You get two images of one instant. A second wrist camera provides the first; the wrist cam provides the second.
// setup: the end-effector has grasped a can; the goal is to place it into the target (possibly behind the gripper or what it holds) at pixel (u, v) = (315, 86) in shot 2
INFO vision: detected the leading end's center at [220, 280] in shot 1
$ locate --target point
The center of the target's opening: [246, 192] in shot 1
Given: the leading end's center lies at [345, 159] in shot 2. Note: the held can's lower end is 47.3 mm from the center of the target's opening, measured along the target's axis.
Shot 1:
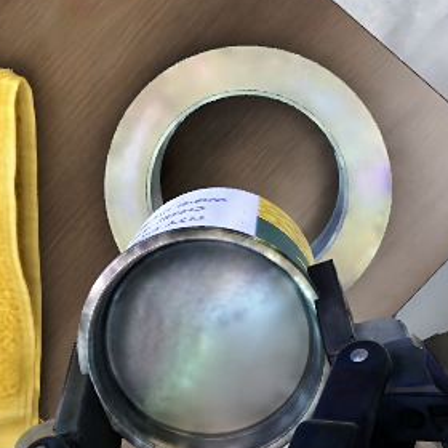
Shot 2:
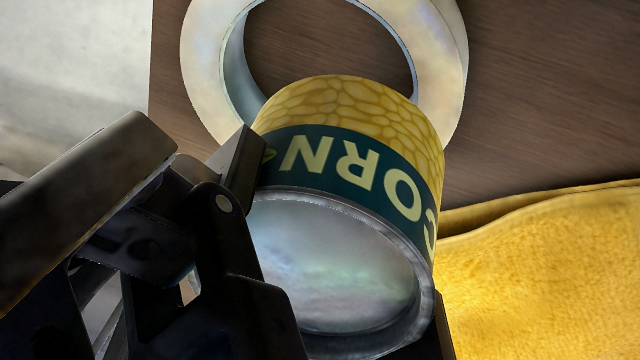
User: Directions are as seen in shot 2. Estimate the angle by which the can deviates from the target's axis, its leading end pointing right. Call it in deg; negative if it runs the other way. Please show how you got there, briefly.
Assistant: Leading end at [345, 159]
50 mm back along its center line: [309, 272]
If it were straight, that would be at [306, 272]
The difference has a component of 2.9 px right
At about 3.77 px/mm, that's 2.9 / 3.77 = 0.8 mm
Its tail end leans asin(0.8 / 50) = 1° that way, so its leading end points left
So: -1
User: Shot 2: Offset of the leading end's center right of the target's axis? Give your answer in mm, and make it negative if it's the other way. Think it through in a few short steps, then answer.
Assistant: Leading end at [345, 159], target at [315, 86]
Gap along the axis ≈ 47.3 mm
Pushed straight in, it lands at [370, 85]
Its miss has a component of 50.9 px right
Scale that way ≈ 2.59 px/mm
Offset = 50.9 / 2.59 = 19.7 mm
So: +19.7
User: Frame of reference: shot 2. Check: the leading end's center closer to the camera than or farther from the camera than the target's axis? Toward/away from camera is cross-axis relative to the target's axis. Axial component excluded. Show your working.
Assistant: Leading end at [345, 159], target at [315, 86]
Gap along the axis ≈ 47.3 mm
Pushed straight in, it lands at [370, 85]
Its miss has a component of 21.4 px closer to the camera
Scale that way ≈ 2.2 px/mm
Offset = 21.4 / 2.2 = 9.7 mm
So: Closer
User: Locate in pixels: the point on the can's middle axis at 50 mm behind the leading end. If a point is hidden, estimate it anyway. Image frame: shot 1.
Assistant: [206, 342]
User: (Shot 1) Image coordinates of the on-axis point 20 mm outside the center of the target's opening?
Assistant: [244, 202]
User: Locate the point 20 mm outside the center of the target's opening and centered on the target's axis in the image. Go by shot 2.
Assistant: [302, 114]
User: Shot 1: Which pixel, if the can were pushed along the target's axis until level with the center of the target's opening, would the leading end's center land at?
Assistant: [228, 243]
